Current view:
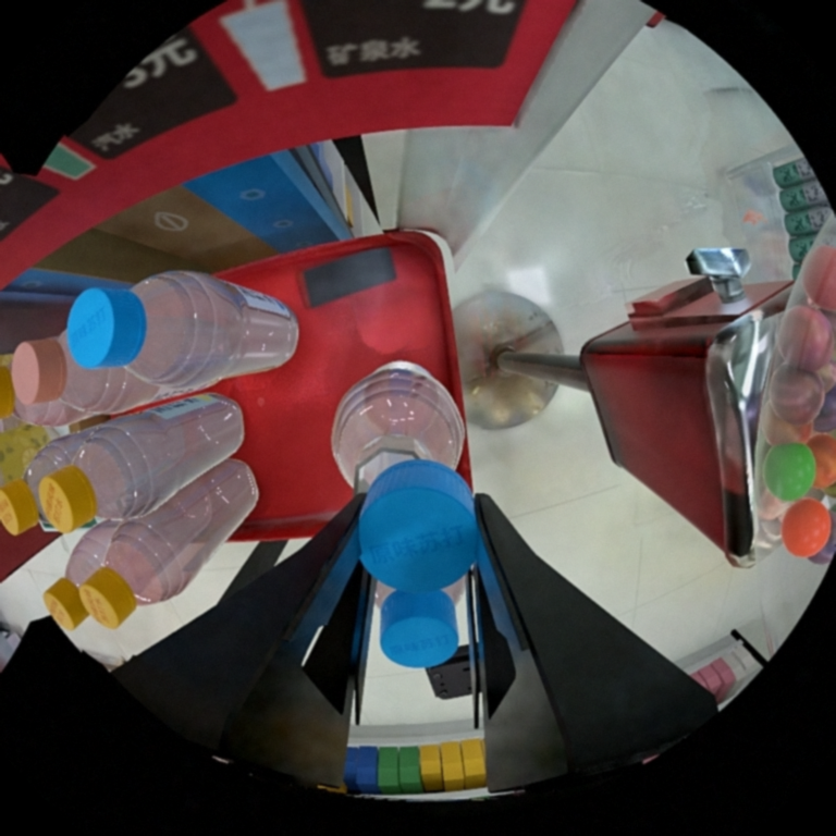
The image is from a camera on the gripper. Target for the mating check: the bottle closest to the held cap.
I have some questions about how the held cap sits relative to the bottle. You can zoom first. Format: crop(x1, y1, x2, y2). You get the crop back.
crop(330, 420, 530, 620)
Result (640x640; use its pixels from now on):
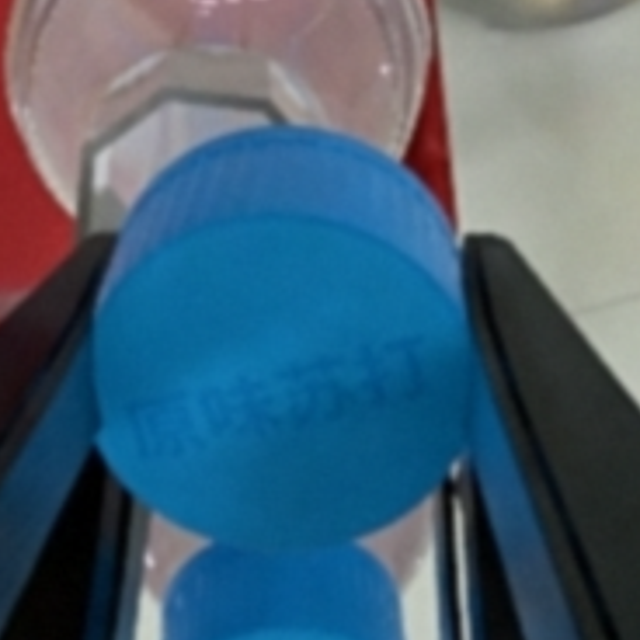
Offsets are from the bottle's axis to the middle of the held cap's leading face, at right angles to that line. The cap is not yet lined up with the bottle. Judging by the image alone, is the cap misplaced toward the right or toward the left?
Toward the right
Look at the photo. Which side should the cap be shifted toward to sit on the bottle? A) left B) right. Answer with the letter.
A
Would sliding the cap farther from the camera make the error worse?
Yes
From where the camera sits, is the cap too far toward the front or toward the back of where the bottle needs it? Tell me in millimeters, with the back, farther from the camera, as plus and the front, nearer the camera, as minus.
+4.3 mm
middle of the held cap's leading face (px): [286, 291]
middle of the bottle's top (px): [202, 213]
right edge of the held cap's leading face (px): [462, 292]
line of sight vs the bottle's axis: 22 deg
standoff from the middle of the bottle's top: 8.3 mm
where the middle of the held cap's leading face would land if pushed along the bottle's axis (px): [283, 254]
